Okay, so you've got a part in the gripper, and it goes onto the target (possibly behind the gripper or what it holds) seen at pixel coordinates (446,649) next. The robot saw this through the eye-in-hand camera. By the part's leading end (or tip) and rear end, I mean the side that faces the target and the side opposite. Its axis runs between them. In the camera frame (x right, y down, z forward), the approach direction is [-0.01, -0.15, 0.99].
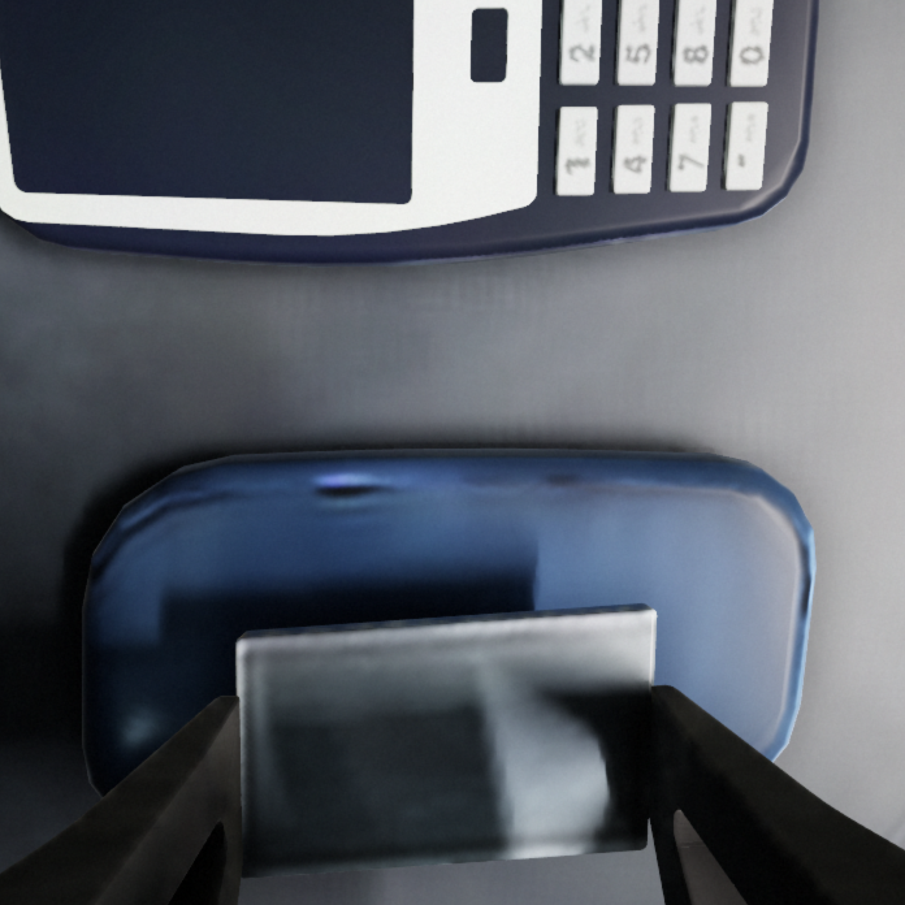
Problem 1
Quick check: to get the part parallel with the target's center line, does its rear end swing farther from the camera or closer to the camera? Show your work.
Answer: Leading end at (448, 730)
10 mm back along its center line: (450, 756)
If it were straight, that would be at (449, 770)
The difference has a component of 13.5 px closer to the camera
At about 7.93 px/mm, that's 13.5 / 7.93 = 1.7 mm
Its rear end leans asin(1.7 / 10) = 10° that way, so its leading end points farther from the camera
So: Farther
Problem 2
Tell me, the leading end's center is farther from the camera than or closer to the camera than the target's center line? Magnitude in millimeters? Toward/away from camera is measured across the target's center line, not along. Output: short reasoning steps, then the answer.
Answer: Leading end at (448, 730), target at (446, 649)
Gap along the axis ≈ 20.1 mm
Pushed straight on, it lands at (447, 667)
Its miss has a component of 18.2 px farther from the camera
Scale that way ≈ 6.29 px/mm
Offset = 18.2 / 6.29 = 2.9 mm
So: Farther, 2.9 mm
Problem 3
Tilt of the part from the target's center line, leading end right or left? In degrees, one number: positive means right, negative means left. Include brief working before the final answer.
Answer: Leading end at (448, 730)
10 mm back along its center line: (450, 756)
If it were straight, that would be at (449, 770)
The difference has a component of 1.6 px right
At about 8.5 px/mm, that's 1.6 / 8.5 = 0.2 mm
Its rear end leans asin(0.2 / 10) = 1° that way, so its leading end points left
So: -1
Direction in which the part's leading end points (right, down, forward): [-0.03, 0.02, 1.00]
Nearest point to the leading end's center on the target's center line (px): (446, 709)
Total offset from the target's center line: 2.9 mm
